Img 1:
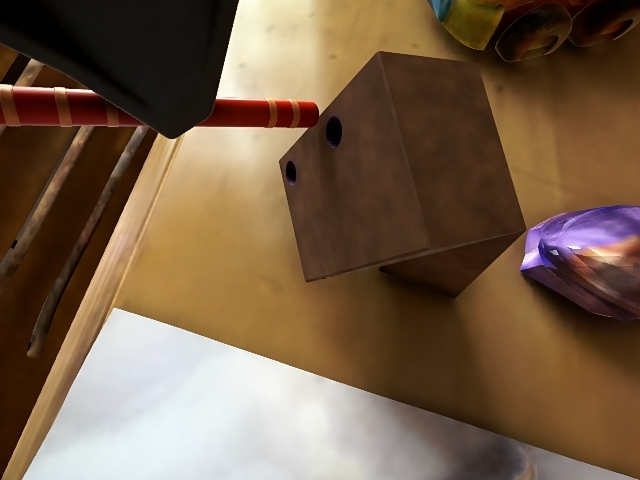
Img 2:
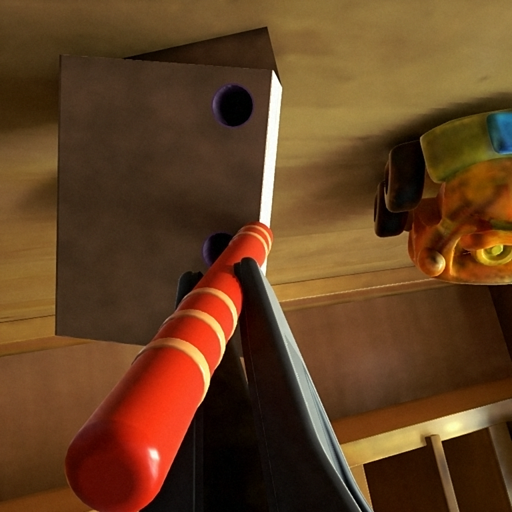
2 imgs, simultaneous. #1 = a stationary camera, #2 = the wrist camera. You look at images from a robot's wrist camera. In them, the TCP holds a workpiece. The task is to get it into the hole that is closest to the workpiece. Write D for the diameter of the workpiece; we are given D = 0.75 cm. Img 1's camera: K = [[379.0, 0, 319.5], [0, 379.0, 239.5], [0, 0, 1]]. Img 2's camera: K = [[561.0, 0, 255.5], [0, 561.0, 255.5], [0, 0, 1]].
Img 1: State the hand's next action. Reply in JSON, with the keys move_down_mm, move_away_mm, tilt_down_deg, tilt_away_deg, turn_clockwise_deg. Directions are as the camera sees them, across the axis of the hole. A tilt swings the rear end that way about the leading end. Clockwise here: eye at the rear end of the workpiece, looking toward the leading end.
{"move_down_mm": 4.7, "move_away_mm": -7.4, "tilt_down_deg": 0, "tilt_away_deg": 3, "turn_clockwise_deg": 0}
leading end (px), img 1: [314, 114]
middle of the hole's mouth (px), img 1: [333, 132]
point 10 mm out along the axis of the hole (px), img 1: [301, 132]
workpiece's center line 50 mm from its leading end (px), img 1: [120, 109]
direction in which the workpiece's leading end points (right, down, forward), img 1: [0.84, -0.15, 0.52]
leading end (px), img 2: [256, 236]
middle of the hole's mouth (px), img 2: [221, 251]
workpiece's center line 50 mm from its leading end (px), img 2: [209, 313]
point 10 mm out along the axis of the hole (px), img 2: [214, 260]
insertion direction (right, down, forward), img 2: [0.10, -0.18, 0.98]
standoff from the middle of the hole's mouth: 2 mm
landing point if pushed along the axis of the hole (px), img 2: [257, 235]
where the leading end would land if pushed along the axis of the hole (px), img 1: [320, 114]
